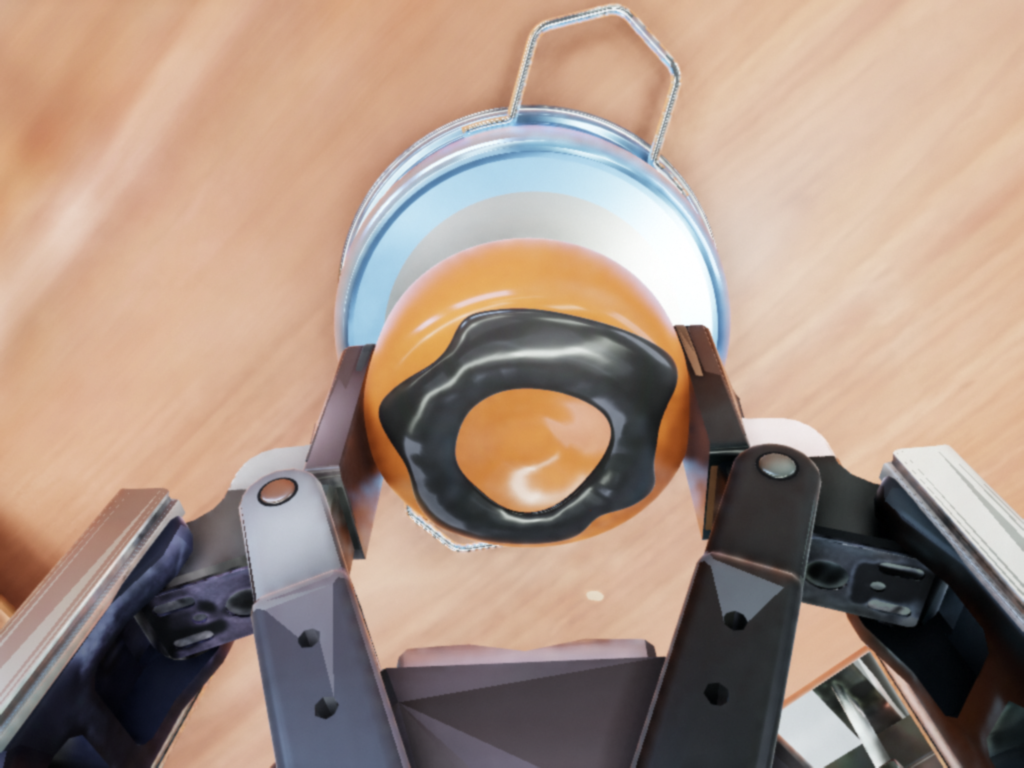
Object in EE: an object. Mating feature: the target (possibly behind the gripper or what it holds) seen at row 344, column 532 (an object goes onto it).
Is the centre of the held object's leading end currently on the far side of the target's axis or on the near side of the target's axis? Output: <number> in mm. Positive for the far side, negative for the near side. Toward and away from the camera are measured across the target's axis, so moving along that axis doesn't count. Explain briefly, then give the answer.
Leading end at (527, 367), target at (532, 344)
Gap along the axis ≈ 14.8 mm
Pushed straight on, it lands at (526, 345)
Its miss has a component of 0.8 px to the far side
Scale that way ≈ 4.34 px/mm
Offset = 0.8 / 4.34 = 0.2 mm
Final answer: 0.2
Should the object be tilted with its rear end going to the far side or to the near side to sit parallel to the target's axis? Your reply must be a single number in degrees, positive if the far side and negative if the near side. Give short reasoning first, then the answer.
If it were straight, the object would be seen about 19° from end-on
It's seen about 35° from end-on
Its rear end leans 35 - 19 = 16° to the far side, so its leading end points to the near side
Final answer: -16
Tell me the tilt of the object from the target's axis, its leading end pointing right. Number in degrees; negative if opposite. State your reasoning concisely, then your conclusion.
Leading end at (527, 367)
20 mm back along its center line: (527, 431)
If it were straight, that would be at (529, 404)
The difference has a component of 3.6 px left
At about 5.62 px/mm, that's 3.6 / 5.62 = 0.6 mm
Its rear end leans asin(0.6 / 20) = 2° that way, so its leading end points right
Final answer: 2
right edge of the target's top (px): (728, 330)
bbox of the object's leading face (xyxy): [383, 234, 672, 473]
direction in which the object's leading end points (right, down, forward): [0.01, -0.59, 0.81]
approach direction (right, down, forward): [0.00, -0.34, 0.94]
